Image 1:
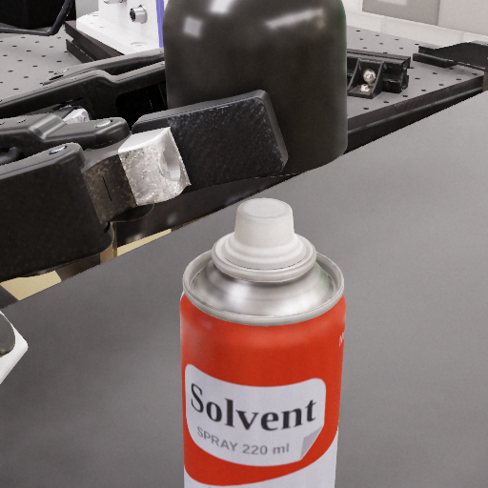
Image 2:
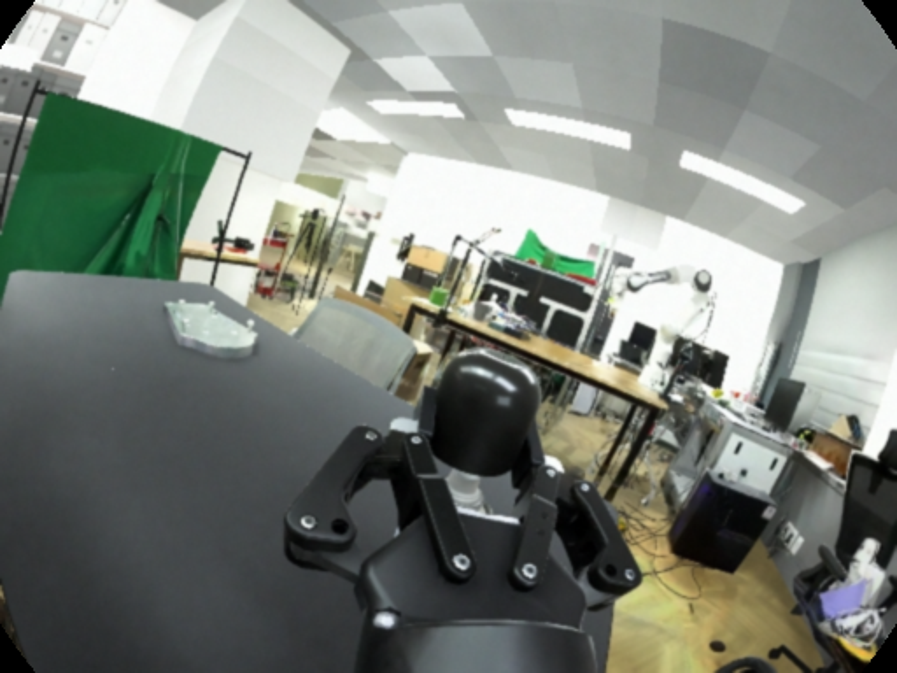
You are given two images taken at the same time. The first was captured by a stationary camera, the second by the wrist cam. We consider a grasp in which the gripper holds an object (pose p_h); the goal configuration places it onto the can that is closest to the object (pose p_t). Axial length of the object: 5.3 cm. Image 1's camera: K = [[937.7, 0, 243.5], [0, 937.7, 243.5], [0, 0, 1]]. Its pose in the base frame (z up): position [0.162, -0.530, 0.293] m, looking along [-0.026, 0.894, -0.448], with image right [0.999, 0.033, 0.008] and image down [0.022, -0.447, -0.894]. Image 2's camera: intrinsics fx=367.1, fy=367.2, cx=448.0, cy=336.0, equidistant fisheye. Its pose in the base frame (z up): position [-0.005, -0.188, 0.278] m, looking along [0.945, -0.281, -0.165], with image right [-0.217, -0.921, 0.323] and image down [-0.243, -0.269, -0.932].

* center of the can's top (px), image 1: (264, 207)
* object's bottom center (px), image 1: (258, 145)
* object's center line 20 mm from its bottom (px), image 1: (256, 79)
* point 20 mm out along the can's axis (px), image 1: (266, 145)
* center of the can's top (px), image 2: (467, 472)
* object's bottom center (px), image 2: (467, 446)
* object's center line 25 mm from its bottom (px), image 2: (484, 406)
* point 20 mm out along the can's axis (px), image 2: (479, 442)
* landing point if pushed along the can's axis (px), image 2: (456, 472)
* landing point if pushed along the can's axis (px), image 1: (257, 198)

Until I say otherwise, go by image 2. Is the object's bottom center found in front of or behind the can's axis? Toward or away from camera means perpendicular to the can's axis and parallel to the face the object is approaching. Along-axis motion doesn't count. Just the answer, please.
in front

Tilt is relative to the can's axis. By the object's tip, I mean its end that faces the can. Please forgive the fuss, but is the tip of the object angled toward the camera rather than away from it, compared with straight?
No

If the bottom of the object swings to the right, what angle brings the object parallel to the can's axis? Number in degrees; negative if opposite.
1

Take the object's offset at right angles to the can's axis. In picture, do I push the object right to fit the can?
Yes

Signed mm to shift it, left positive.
-5.3 mm
